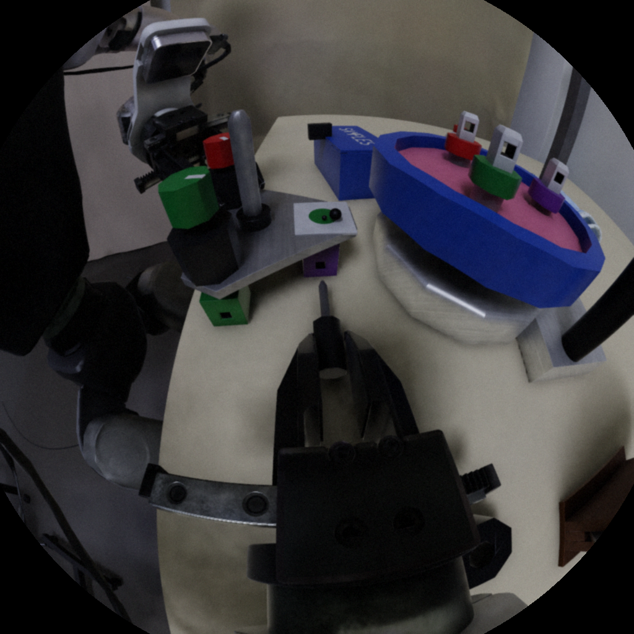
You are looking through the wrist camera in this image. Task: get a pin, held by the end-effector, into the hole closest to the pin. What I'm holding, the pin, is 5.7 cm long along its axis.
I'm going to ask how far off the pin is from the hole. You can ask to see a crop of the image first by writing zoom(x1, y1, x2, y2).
zoom(270, 250, 370, 350)
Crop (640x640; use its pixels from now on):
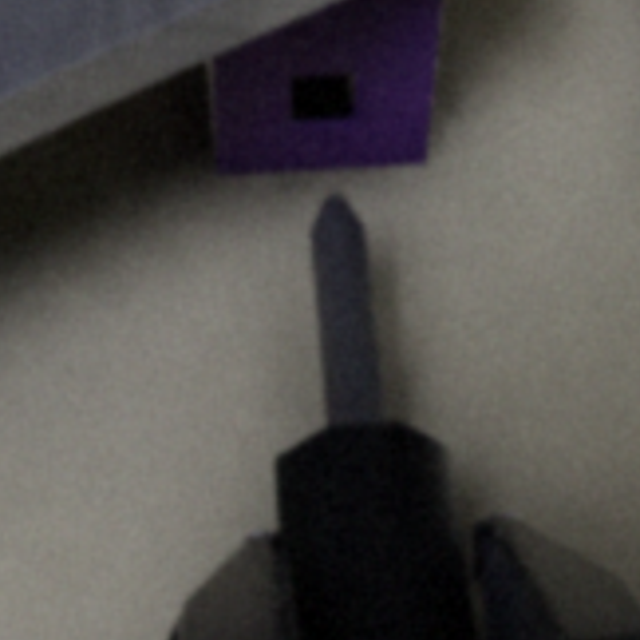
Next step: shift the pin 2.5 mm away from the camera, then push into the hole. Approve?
Yes. It's already straight, so go ahead.
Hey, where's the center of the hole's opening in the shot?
(324,101)
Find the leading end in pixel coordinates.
(334,199)
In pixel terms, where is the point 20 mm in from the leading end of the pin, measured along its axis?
(352,376)
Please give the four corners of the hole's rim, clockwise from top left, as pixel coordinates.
(292,80), (355,76), (354,121), (293,126)
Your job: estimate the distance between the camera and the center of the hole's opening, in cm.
15.7 cm
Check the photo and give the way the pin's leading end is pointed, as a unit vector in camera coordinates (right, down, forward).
[-0.06, -0.83, 0.56]
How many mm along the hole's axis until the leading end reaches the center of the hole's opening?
15.3 mm
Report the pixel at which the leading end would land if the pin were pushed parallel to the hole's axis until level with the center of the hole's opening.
(318,84)
